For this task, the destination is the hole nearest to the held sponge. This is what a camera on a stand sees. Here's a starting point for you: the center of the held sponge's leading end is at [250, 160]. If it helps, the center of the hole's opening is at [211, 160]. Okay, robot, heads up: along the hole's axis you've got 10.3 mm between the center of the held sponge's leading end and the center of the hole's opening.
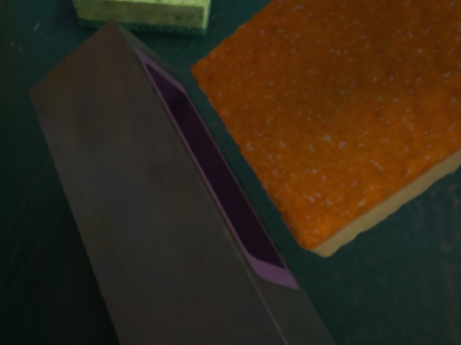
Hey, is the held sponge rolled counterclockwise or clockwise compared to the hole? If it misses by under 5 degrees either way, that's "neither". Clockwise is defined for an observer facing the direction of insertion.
neither
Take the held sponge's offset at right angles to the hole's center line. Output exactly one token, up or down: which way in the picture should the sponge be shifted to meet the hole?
up
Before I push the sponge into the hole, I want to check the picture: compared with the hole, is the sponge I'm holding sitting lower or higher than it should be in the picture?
lower
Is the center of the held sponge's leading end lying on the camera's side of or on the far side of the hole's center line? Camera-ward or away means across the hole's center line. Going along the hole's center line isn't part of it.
camera's side
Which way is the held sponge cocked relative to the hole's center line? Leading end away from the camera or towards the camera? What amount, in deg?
1 degree towards
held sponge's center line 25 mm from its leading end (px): [319, 108]
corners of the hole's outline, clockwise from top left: [142, 60], [184, 92], [287, 271], [248, 254]
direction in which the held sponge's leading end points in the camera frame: [-0.77, 0.60, 0.23]
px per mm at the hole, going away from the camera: 0.7
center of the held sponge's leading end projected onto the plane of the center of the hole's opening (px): [223, 180]
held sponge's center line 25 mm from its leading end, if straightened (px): [319, 109]
